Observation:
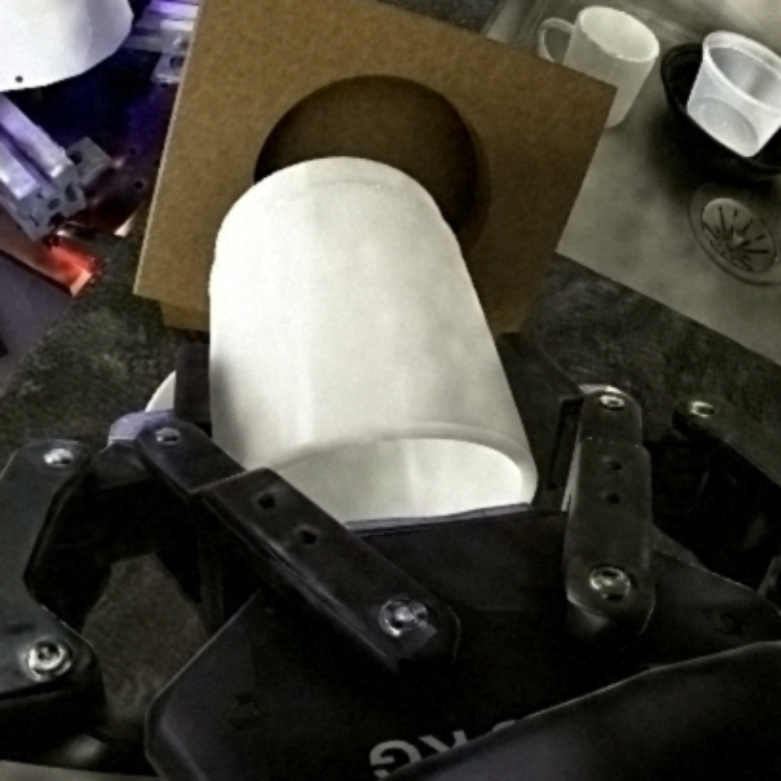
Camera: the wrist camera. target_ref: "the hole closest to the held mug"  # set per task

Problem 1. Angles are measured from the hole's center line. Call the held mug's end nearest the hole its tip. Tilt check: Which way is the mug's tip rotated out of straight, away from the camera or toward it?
The tip is rotated 19° toward the camera.
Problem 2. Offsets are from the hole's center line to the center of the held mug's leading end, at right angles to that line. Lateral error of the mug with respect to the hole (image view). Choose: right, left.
Left
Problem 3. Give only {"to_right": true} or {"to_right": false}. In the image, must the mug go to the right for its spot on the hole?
{"to_right": true}
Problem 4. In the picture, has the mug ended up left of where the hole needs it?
Yes
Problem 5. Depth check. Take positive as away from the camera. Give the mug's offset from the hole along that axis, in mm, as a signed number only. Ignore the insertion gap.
+6.1
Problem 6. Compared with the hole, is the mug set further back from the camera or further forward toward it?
Further back
